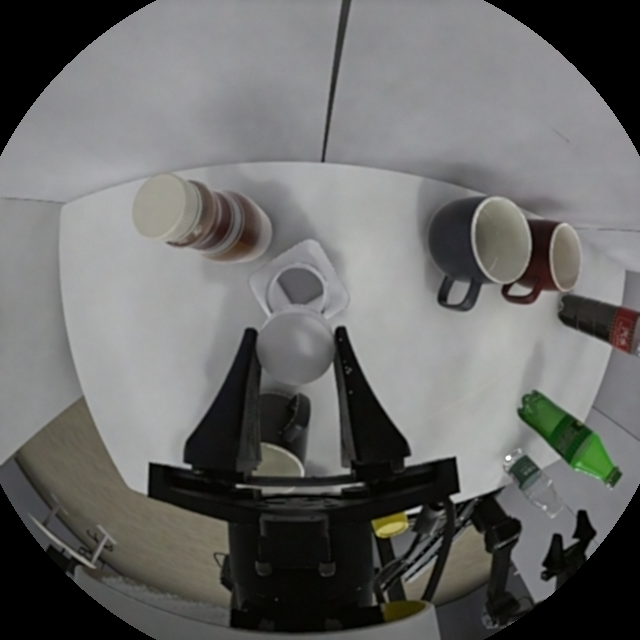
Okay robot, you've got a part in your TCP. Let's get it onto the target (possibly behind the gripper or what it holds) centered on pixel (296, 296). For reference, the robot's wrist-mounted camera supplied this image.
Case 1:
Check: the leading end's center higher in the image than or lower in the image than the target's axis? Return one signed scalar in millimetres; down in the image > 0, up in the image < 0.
+24.4

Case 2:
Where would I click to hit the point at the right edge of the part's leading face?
(333, 339)

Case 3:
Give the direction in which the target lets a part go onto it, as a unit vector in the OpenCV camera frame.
[-0.04, -0.25, 0.97]

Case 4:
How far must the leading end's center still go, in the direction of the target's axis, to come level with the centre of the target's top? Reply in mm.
Unclear from nearly end-on: roughly 0 to 14 mm. A look from the side would settle it.

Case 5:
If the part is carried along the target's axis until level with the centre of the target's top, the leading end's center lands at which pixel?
(297, 337)

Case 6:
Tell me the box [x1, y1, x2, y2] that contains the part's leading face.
[261, 304, 333, 372]

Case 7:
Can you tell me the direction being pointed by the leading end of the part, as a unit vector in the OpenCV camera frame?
[-0.04, -0.27, 0.96]

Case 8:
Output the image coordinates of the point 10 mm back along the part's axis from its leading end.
(296, 346)
